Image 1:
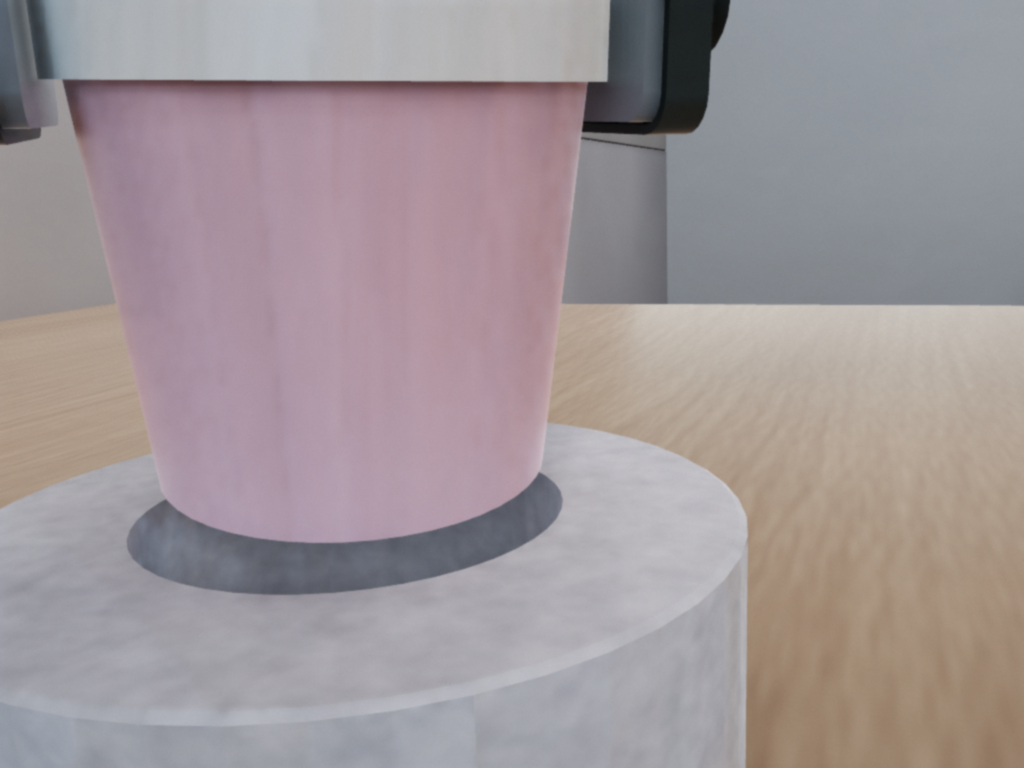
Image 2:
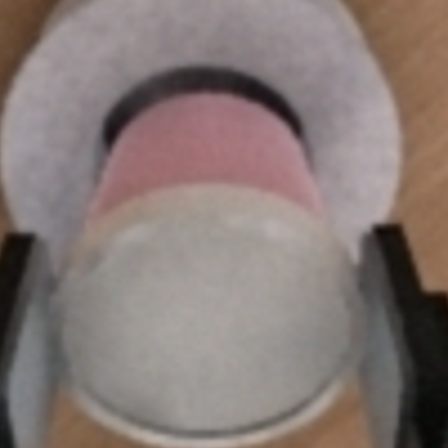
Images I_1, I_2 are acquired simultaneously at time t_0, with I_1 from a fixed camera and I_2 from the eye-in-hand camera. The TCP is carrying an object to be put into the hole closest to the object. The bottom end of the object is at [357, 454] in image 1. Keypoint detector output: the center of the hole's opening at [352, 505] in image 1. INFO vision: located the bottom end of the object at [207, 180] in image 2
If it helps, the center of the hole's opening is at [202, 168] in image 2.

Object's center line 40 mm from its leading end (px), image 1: [338, 100]
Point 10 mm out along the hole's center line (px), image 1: [346, 424]
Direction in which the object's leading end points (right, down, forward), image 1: [0.00, 0.95, 0.31]
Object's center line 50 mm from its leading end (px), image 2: [208, 341]
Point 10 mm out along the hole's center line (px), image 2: [202, 188]
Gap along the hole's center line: 6.2 mm
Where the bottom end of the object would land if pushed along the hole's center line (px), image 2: [207, 168]
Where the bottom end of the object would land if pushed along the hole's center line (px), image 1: [360, 504]

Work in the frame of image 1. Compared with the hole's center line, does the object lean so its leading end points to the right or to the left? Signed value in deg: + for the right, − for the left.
-1

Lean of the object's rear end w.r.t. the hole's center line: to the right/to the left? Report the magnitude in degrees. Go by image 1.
Right, 1 deg

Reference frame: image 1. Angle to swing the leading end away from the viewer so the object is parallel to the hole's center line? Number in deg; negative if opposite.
-7

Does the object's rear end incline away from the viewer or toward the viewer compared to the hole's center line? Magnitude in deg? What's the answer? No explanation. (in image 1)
Toward, 7 deg

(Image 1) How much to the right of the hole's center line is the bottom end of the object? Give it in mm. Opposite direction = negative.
1.0

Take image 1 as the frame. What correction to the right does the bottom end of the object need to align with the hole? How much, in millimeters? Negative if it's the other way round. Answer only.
-1.0
